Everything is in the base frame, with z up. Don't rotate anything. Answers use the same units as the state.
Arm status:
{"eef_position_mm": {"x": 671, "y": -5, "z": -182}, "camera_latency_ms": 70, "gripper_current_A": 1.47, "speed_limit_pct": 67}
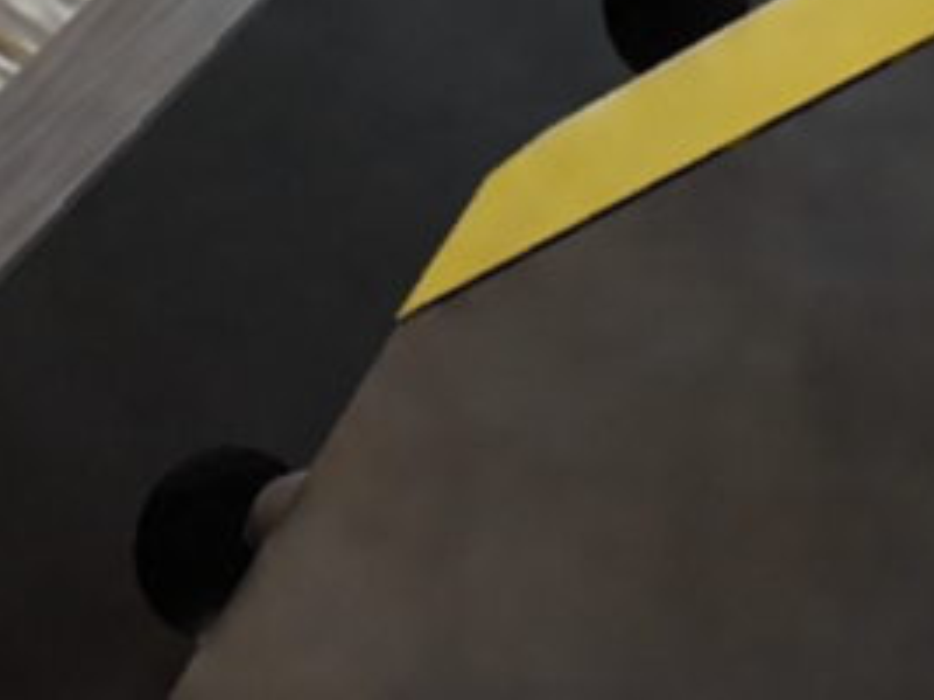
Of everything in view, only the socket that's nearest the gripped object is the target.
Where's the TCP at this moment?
{"x": 671, "y": -5, "z": -182}
